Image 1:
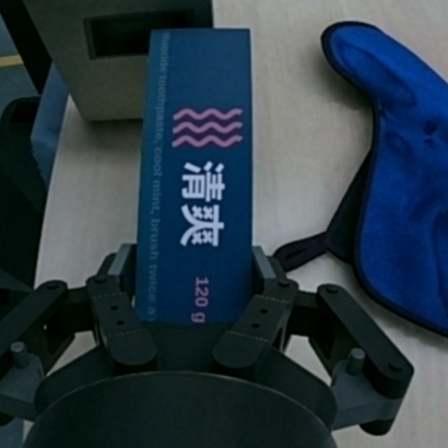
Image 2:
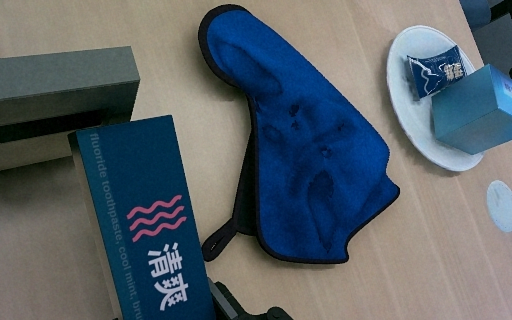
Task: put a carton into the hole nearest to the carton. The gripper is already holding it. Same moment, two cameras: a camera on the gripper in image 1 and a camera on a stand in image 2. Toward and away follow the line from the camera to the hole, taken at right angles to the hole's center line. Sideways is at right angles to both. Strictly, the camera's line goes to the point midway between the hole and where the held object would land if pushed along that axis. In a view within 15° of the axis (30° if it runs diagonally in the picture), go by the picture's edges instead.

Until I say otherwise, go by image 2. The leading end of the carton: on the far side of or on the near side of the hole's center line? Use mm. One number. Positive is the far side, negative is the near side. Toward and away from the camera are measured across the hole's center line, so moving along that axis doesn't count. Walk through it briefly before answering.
Image 2: leading end at (119, 124), hole at (52, 126)
Image 1: leading end at (197, 41), hole at (137, 35)
Let g be the gap along the axis, d the offset away from image 2's camera, and s the offset to the right in image 2
s ≈ 33.4 mm
In image 2 it looks 5.0 mm out along the axis: 0.96 g + 0.29 d - 0.02 s = 5.0
In image 1 it looks -2.3 mm out along the axis: 0.67 g + 0.7 d - 0.26 s = -2.3
Solving: g = 4.4 mm, d = 4.9 mm
=> 4.9
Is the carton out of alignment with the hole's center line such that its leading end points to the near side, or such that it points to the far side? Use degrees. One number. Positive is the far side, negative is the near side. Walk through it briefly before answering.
If it were straight, the carton would be seen about 74° from end-on
It's seen about 88° from end-on
Its back end leans 88 - 74 = 14° to the far side, so its leading end points to the near side
=> -14
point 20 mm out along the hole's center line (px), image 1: (133, 59)
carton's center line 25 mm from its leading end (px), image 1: (196, 80)
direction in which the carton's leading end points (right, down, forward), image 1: [0.04, -0.99, 0.10]
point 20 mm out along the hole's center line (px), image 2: (62, 161)
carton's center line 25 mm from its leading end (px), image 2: (129, 165)
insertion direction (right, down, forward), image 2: [-0.30, -0.95, 0.08]
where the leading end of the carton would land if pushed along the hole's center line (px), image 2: (117, 116)
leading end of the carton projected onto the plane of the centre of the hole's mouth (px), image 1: (198, 36)
